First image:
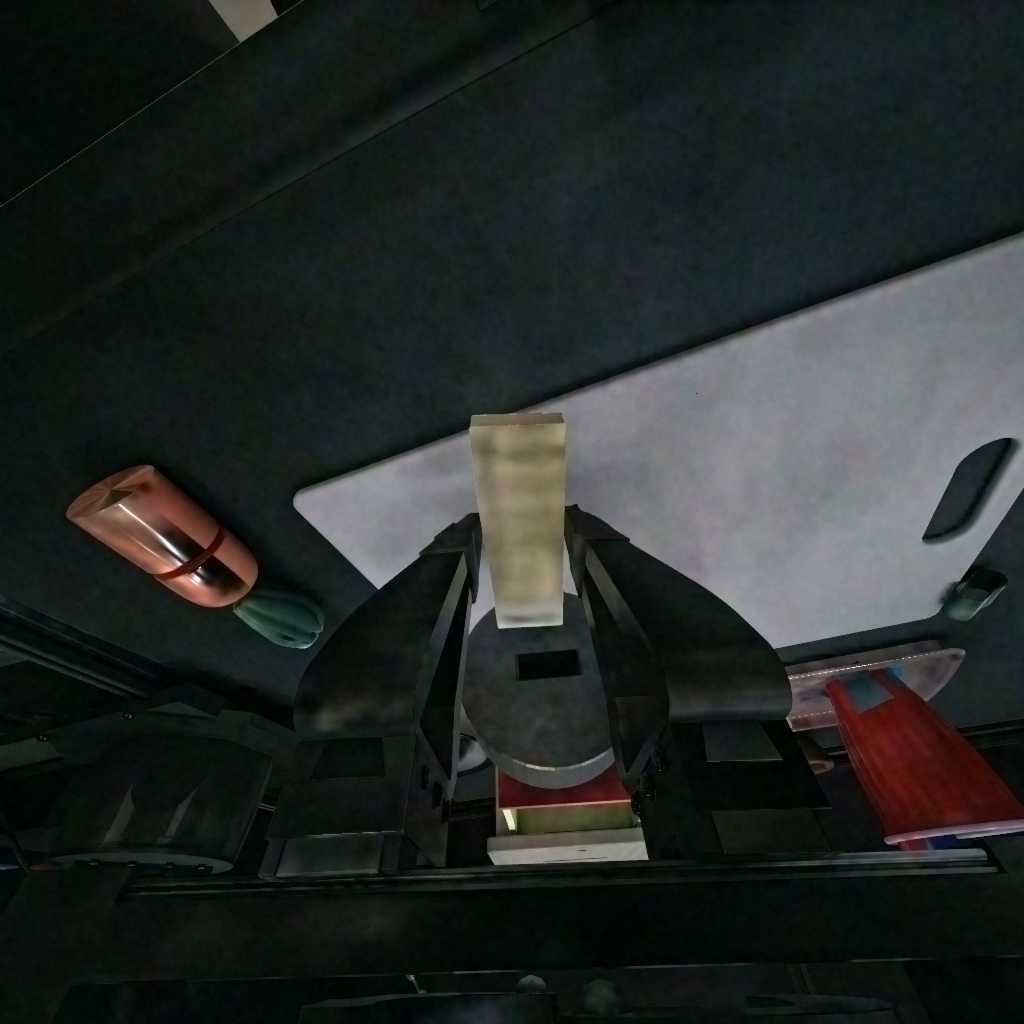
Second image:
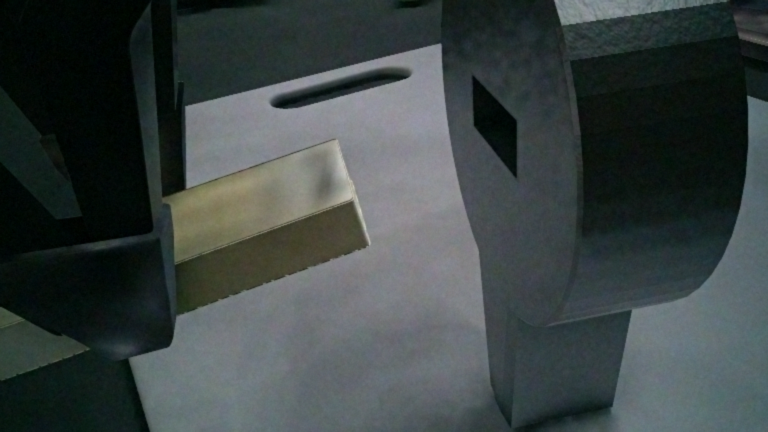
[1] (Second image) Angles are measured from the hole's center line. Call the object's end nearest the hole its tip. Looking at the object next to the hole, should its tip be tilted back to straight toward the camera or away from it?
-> Its tip should be tilted back away from the camera.

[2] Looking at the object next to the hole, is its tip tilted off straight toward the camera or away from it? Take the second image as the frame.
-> Its tip is tilted off toward the camera.

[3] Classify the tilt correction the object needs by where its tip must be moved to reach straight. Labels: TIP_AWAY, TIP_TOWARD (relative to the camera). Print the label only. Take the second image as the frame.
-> TIP_AWAY

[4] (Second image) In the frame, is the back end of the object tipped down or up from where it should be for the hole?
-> down

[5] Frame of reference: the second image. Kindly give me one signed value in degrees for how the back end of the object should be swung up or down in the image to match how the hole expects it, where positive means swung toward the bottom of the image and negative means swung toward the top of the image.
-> -10°

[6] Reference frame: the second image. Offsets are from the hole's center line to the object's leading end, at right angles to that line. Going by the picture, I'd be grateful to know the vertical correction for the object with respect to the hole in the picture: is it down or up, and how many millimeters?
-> Up, 7.6 mm

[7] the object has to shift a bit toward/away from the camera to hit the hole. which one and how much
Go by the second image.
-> away, 3.3 mm
